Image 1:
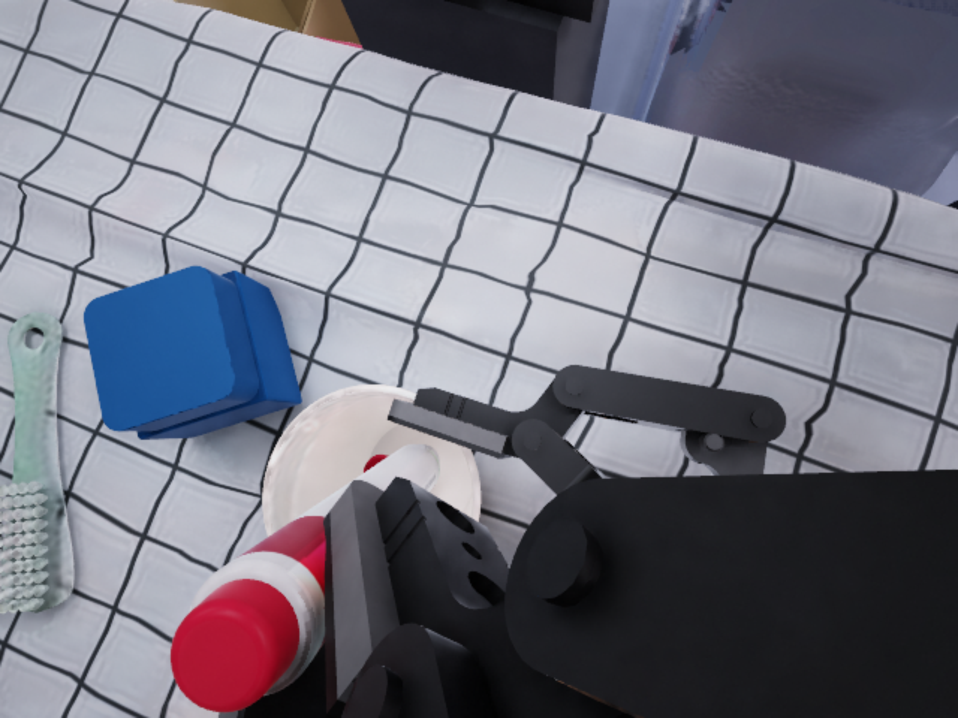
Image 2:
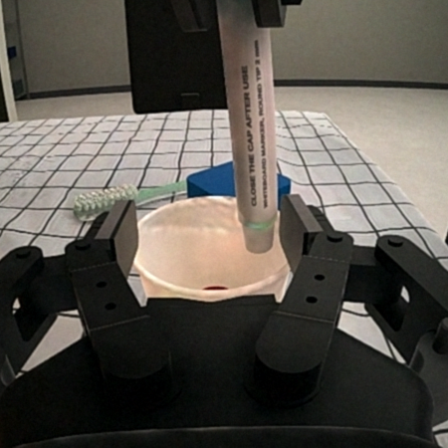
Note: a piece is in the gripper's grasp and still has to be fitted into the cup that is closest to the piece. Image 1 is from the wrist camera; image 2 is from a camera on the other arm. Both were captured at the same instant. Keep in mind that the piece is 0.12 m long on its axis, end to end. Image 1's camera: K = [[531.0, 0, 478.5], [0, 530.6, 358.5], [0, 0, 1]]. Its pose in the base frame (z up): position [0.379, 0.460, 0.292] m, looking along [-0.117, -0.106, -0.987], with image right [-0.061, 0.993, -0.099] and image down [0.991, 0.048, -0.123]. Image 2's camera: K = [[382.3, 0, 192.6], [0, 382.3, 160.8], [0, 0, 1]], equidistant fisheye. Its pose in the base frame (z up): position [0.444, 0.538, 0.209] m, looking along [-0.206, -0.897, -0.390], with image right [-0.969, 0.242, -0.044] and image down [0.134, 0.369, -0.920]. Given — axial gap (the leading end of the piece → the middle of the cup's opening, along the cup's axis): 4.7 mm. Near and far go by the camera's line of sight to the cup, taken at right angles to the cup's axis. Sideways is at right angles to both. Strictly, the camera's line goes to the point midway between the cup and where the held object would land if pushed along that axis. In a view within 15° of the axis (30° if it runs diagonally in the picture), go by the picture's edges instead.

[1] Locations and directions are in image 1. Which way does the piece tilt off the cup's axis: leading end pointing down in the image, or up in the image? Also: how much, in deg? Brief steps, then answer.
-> Leading end at x=422, y=461
50 mm back along its center line: x=386, y=497
If it were straight, that would be at x=379, y=476
The difference has a component of 22.4 px down in the image
At about 4.37 px/mm, that's 22.4 / 4.37 = 5.1 mm
Its back end leans asin(5.1 / 50) = 6° that way, so its leading end points up in the image
Final answer: up, 6 degrees
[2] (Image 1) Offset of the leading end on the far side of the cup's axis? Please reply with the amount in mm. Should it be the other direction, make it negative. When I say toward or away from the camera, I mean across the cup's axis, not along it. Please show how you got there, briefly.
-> Image 1: leading end at x=422, y=461, cup at x=368, y=496
Image 2: leading end at x=258, y=245, cup at x=213, y=236
Let g be the gap along the axis, d the offset away from image 1's camera, and s the offset downward in image 1
s ≈ -4.0 mm
In image 1 it looks -19.8 mm out along the axis: 0.32 g + 0.95 d + 0.03 s = -19.8
In image 2 it looks -4.1 mm out along the axis: 0.83 g + 0.43 d - 0.37 s = -4.1
Solving: g = 4.9 mm, d = -22.4 mm
Final answer: -22.4
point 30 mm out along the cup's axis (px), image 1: x=335, y=510
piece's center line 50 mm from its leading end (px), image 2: x=252, y=127
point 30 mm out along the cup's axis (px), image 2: x=212, y=173
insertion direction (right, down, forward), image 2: [0.04, 0.92, 0.39]
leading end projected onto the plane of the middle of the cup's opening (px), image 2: x=258, y=254
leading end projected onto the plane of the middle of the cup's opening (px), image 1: x=425, y=460
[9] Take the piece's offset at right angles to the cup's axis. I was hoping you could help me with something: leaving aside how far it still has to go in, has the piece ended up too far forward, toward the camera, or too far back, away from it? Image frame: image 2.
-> forward
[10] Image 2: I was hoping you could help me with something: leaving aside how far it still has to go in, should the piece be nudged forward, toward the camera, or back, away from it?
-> back
